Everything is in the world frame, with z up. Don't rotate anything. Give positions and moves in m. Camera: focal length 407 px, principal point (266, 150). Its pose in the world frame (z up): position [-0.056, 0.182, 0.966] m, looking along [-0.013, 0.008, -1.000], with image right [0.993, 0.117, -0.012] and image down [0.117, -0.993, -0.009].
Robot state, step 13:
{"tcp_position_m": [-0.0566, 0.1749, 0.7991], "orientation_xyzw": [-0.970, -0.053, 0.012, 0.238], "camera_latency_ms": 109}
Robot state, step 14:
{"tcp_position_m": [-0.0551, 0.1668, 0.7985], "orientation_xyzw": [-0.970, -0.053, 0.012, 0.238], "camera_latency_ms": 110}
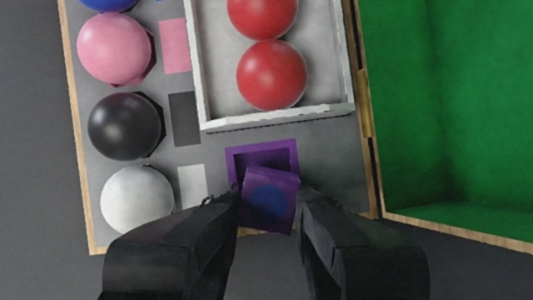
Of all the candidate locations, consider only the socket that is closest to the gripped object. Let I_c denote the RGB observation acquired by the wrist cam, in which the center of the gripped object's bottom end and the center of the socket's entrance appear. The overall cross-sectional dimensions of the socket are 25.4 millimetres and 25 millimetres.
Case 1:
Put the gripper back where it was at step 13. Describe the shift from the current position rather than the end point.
[-0.0015, 0.0081, 0.0006]
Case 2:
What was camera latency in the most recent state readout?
110 ms
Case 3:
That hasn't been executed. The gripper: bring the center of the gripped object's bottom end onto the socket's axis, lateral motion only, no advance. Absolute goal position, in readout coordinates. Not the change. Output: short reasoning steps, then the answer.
Now at [-0.0551, 0.1668, 0.7985]
Move by [-0.0027, 0.0060, 0.0000]
x: -0.0551 - 0.0027 = -0.0578
y: 0.1668 + 0.0060 = 0.1728
z: 0.7985 + 0.0000 = 0.7985
So: [-0.0578, 0.1728, 0.7985]
